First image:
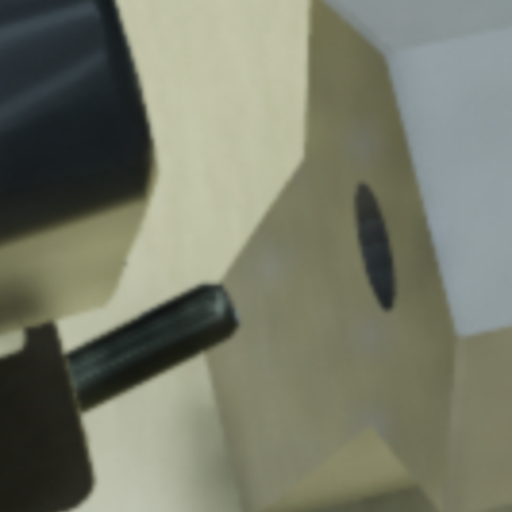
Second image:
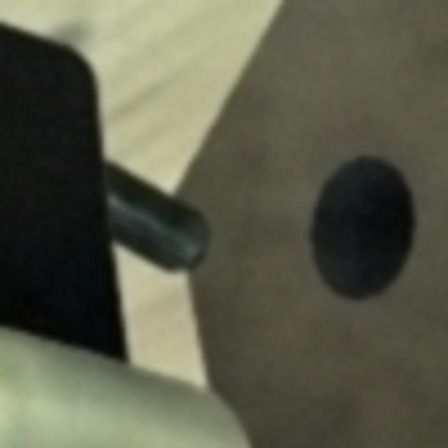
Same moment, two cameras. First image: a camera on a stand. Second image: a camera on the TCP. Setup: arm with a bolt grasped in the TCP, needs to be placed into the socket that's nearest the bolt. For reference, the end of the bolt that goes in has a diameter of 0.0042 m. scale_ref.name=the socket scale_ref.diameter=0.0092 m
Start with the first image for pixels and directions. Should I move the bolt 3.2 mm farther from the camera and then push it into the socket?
Not yet. Tilt the bolt's rear end 14° up in the image and 16° closer to the camera, pivoting on its leading end. Then make that move, and guide it straight in.
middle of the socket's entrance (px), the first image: (374, 246)
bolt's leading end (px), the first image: (230, 303)
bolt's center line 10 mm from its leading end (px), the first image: (98, 371)
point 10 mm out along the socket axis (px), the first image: (237, 277)
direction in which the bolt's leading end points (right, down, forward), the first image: [0.89, -0.45, 0.08]
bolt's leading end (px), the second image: (195, 248)
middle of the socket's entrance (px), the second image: (361, 227)
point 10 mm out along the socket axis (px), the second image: (243, 207)
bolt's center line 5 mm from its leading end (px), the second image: (131, 212)
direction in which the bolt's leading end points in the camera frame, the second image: [0.83, 0.46, 0.32]
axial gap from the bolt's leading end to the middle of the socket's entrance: 11.4 mm
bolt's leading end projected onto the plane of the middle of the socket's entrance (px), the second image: (330, 269)
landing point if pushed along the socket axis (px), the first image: (390, 267)
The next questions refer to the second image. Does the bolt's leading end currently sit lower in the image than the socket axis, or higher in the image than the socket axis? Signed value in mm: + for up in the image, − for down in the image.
-2.9
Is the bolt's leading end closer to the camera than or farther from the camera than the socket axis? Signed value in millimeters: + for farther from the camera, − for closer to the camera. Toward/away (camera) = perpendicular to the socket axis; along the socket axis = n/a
+2.2
